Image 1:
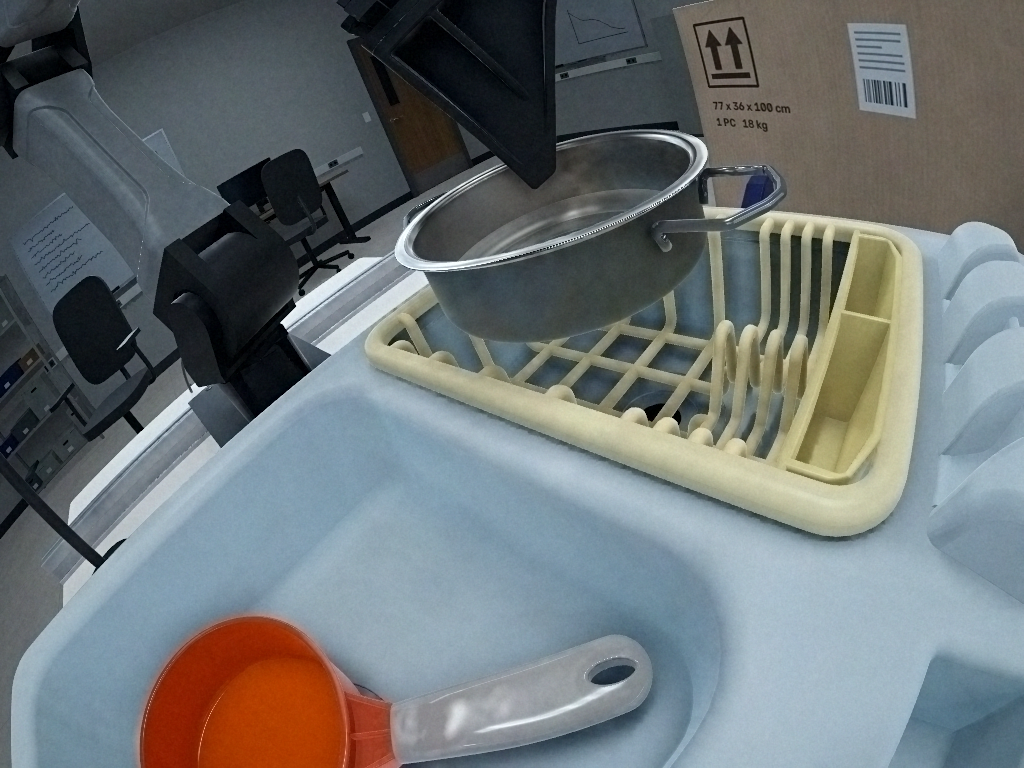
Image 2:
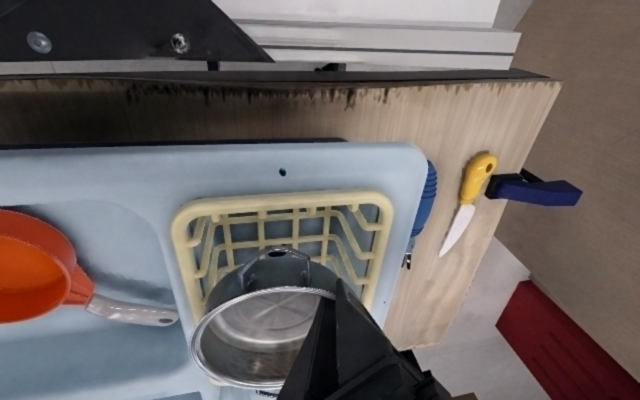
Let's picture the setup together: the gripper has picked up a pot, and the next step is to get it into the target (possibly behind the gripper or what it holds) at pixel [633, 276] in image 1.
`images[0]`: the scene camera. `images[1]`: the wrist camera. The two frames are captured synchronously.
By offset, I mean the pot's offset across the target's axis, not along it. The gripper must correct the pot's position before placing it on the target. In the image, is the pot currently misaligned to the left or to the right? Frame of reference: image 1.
To the left

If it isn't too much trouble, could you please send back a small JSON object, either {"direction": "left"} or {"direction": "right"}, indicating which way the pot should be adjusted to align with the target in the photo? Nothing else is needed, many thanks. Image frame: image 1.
{"direction": "right"}

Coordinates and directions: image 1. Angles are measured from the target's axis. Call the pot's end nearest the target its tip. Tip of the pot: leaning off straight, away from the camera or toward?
Away

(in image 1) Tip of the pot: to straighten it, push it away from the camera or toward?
Toward

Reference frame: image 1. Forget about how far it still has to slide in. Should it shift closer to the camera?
Yes

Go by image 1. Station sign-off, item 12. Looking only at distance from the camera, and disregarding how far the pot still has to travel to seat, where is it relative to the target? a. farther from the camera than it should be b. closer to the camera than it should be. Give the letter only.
a

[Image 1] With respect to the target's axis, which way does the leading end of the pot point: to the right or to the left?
right
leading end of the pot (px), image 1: (573, 263)
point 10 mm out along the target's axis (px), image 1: (626, 249)
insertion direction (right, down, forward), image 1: [0.32, 0.76, 0.57]
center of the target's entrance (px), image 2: (290, 307)
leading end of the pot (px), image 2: (278, 303)
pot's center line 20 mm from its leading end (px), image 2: (280, 329)
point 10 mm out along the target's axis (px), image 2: (292, 319)
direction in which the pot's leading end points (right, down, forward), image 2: [-0.15, -0.55, 0.82]
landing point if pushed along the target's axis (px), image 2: (277, 293)
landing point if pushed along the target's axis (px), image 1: (579, 284)
